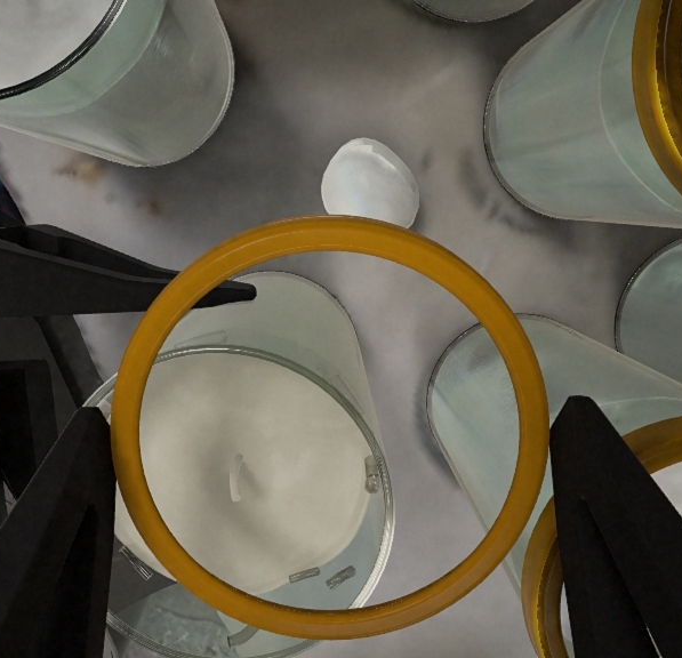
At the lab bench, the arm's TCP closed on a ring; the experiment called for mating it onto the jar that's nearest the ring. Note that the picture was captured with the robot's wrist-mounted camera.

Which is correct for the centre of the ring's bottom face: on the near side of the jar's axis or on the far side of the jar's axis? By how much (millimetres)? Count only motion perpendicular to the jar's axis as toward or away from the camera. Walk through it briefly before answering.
Leading end at (327, 426), jar at (220, 514)
Gap along the axis ≈ 9.2 mm
Pushed straight on, it lands at (326, 411)
Its miss has a component of 120.7 px to the near side
Scale that way ≈ 4.81 px/mm
Offset = 120.7 / 4.81 = 25.1 mm
Answer: near side, 25.1 mm
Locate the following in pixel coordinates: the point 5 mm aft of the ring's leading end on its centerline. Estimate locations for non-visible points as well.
(327, 435)
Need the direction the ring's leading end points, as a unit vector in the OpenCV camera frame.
[0.03, -0.18, 0.98]
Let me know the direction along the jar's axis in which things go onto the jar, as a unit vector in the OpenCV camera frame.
[0.04, -0.18, 0.98]
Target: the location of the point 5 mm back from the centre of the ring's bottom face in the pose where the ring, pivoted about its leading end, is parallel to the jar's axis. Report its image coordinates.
(327, 435)
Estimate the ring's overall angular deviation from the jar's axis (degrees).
1 deg
